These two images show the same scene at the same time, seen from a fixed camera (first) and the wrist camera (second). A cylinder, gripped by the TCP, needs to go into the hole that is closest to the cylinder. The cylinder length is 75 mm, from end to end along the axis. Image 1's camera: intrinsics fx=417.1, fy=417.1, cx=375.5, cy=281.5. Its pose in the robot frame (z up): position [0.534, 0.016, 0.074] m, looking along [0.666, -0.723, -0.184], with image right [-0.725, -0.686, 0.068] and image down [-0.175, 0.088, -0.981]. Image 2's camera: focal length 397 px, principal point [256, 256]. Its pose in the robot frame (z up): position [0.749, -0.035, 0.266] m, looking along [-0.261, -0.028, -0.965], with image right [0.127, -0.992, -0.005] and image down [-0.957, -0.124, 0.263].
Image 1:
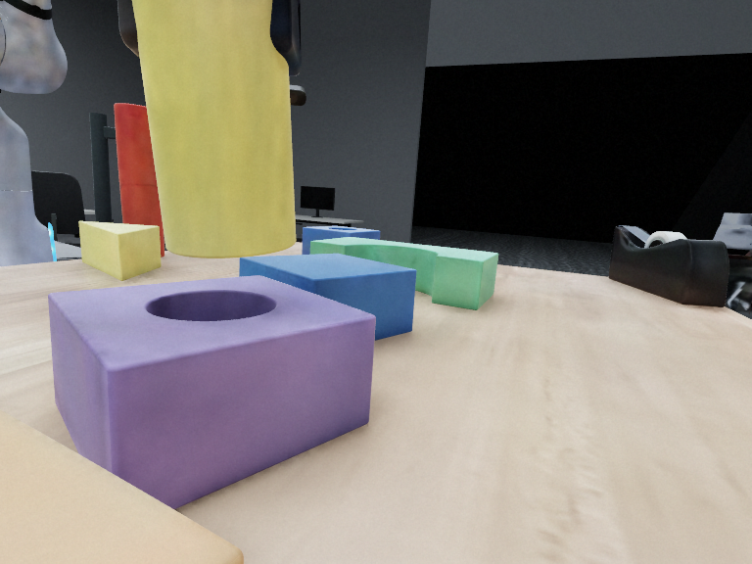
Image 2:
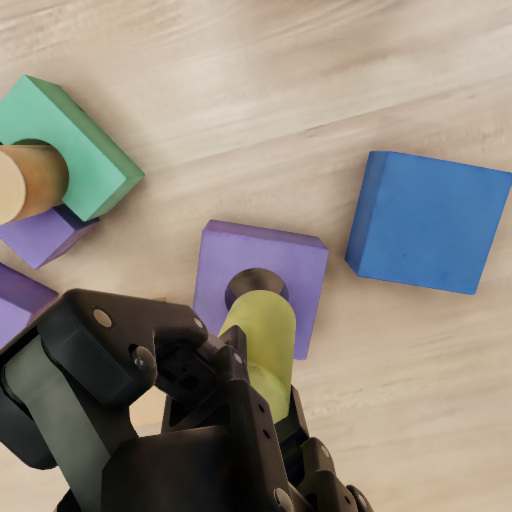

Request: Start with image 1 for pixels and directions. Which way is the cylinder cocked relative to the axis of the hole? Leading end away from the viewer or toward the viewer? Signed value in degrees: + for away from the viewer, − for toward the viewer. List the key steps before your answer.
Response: If it were straight, the cylinder would be seen about 84° from end-on
It's seen about 78° from end-on
Its back end leans 84 - 78 = 6° toward the viewer, so its leading end points away from the viewer
Answer: 6

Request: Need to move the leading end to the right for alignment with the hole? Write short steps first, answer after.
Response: Leading end at [234, 244], hole at [214, 303]
Gap along the axis ≈ 19.8 mm
Pushed straight in, it lands at [233, 305]
Its miss has a component of 19.3 px to the right
Scale that way ≈ 3.29 px/mm
Offset = 19.3 / 3.29 = 5.9 mm
Answer: no

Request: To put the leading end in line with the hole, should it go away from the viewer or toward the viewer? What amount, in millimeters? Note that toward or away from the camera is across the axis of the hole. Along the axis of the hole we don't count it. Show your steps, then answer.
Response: Image 1: leading end at [234, 244], hole at [214, 303]
Image 2: leading end at [262, 320], hole at [256, 298]
Let g be the gap along the axis, d the offset away from image 1's camera, and s the offset to the right in image 1
s ≈ 5.9 mm
In image 1 it looks 18.4 mm out along the axis: 0.97 g + 0.24 d - 0.01 s = 18.4
In image 2 it looks 12.6 mm out along the axis: 0.36 g - 0.77 d + 0.52 s = 12.6
Solving: g = 19.8 mm, d = -3.1 mm
Answer: 3.1 mm away
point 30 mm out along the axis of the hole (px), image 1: [214, 210]
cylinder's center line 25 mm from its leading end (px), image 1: [226, 161]
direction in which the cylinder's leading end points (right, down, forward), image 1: [-0.01, 0.96, 0.29]
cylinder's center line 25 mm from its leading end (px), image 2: [256, 342]
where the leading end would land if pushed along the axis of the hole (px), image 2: [261, 307]

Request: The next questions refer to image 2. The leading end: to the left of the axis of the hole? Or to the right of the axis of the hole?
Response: right

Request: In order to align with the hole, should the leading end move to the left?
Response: yes
